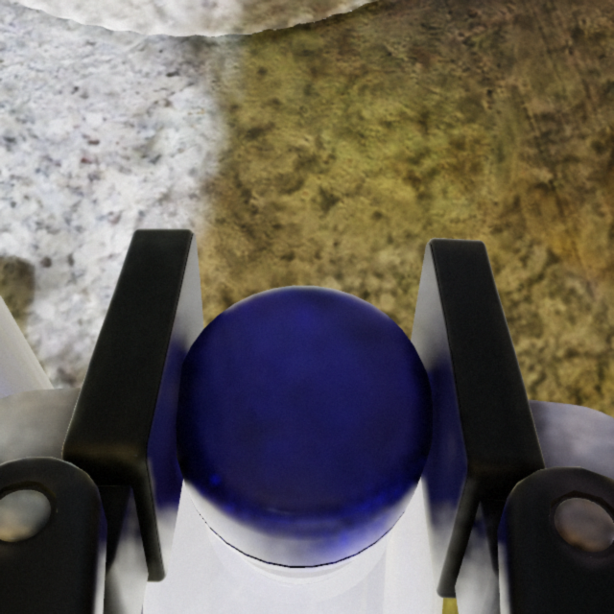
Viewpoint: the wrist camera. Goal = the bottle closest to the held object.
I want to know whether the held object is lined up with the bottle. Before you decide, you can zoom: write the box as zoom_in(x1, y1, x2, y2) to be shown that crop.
zoom_in(70, 244, 440, 614)
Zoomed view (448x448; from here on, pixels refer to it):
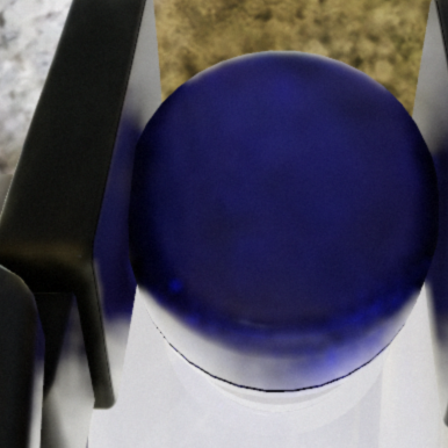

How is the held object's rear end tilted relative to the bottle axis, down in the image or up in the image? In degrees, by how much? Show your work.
Leading end at (279, 251)
20 mm back along its center line: (281, 179)
If it were straight, that would be at (281, 208)
The difference has a component of 29.9 px up in the image
At about 10.93 px/mm, that's 29.9 / 10.93 = 2.7 mm
Its rear end leans asin(2.7 / 20) = 8° that way, so its leading end points down in the image
Final answer: up, 8°

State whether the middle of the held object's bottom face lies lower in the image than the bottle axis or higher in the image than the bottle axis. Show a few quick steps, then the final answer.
Leading end at (279, 251), bottle at (278, 286)
Gap along the axis ≈ 8.5 mm
Pushed straight on, it lands at (279, 264)
Its miss has a component of 21.4 px up in the image
Scale that way ≈ 8.57 px/mm
Offset = 21.4 / 8.57 = 2.5 mm
Final answer: higher
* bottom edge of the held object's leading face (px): (279, 399)
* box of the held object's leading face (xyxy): [140, 125, 420, 398]
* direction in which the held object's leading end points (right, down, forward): [-0.01, 0.49, 0.87]
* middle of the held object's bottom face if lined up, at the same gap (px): (279, 274)
